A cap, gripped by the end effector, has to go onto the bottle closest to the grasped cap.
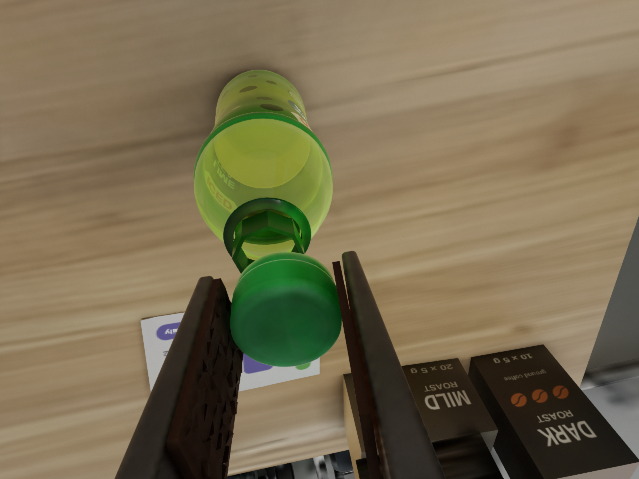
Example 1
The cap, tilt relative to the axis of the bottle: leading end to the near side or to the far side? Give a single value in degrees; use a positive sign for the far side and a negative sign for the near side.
0
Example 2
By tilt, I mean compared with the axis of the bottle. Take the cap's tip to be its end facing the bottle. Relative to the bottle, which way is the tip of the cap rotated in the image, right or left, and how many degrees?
Right, 3 degrees
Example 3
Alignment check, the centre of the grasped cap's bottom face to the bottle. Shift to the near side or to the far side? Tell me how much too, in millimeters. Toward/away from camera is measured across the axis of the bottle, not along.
Far side, 2.4 mm
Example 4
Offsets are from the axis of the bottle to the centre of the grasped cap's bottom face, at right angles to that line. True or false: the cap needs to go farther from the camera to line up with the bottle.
True
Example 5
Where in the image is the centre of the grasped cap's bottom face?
(286, 293)
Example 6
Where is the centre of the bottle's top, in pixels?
(268, 257)
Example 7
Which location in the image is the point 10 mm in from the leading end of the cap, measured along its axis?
(286, 317)
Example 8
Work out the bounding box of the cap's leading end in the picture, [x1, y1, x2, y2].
[235, 252, 335, 330]
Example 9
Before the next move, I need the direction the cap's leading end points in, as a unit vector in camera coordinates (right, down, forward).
[-0.08, -0.52, 0.85]
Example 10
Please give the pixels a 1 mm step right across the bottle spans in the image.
2.9
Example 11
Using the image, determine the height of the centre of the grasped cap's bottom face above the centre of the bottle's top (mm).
23.1 mm
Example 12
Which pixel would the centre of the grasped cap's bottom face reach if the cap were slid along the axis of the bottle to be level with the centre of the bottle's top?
(281, 250)
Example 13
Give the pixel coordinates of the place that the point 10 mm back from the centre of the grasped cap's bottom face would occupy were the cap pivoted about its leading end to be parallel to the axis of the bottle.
(288, 317)
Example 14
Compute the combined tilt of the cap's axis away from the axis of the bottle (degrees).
3 degrees
